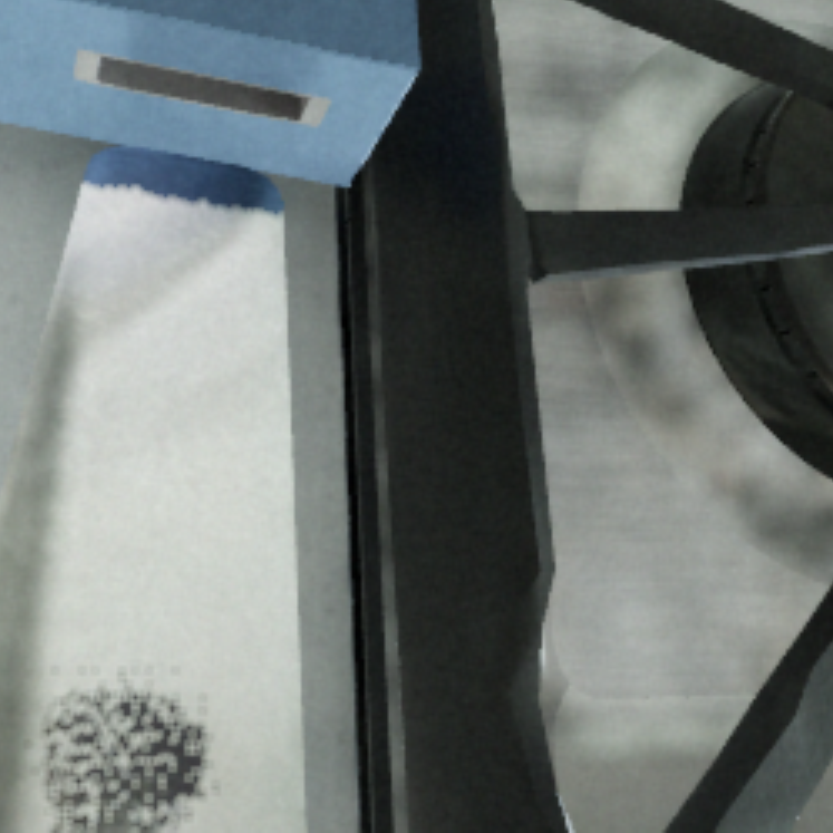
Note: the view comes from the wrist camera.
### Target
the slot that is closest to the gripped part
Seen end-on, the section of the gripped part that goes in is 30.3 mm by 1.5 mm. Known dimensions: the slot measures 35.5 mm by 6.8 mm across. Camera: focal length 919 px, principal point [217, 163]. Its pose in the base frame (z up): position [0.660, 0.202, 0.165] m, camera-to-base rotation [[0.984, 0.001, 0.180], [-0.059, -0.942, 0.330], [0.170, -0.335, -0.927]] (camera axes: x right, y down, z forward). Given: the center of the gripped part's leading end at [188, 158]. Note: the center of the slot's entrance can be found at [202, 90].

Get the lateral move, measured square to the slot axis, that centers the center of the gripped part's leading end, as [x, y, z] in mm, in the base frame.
[0.9, -0.2, -0.1]

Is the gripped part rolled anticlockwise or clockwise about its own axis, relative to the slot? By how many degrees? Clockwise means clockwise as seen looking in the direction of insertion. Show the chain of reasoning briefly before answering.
Across its leading end, its midline runs from [111, 144] to [263, 172]
Matched to the slot, that would run from [112, 143] to [262, 174]
So it's rolled about 1° anticlockwise
So: 1 degree anticlockwise

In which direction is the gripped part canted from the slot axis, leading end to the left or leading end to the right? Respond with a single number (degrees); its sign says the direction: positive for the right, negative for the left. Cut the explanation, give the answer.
0

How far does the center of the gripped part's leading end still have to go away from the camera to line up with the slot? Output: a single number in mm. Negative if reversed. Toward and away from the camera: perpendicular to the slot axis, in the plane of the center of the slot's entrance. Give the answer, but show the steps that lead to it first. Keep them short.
Leading end at [188, 158], slot at [202, 90]
Gap along the axis ≈ 14.5 mm
Pushed straight in, it lands at [196, 88]
Its miss has a component of 1.0 px nearer to the camera
Scale that way ≈ 3.85 px/mm
Offset = 1.0 / 3.85 = 0.3 mm
So: 0.3

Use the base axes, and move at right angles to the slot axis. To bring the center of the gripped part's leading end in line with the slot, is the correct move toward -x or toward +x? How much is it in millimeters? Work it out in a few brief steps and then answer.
Move to the right ≈ 0.9 mm, along [0.98, -0.16, 0.10]
Move further from the camera ≈ 0.2 mm, along [0.06, -0.26, -0.96]
x: 0.9 × 0.98 + 0.2 × 0.06 = 0.9 mm
So: 0.9 mm +x

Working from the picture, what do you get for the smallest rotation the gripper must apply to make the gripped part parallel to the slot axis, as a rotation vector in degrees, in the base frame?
[16, -3, 1]

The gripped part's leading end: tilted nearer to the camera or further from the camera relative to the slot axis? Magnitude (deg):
16 degrees further

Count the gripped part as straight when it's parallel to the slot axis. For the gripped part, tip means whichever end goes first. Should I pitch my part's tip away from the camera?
No.
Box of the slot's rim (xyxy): [94, 55, 310, 122]
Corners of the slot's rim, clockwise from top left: [98, 55], [310, 98], [299, 122], [94, 82]
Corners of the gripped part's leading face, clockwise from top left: [112, 141], [264, 169], [262, 175], [111, 147]
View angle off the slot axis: 50 degrees
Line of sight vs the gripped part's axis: 38 degrees
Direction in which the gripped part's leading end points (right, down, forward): [0.04, -0.62, 0.78]
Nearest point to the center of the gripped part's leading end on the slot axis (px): [193, 160]
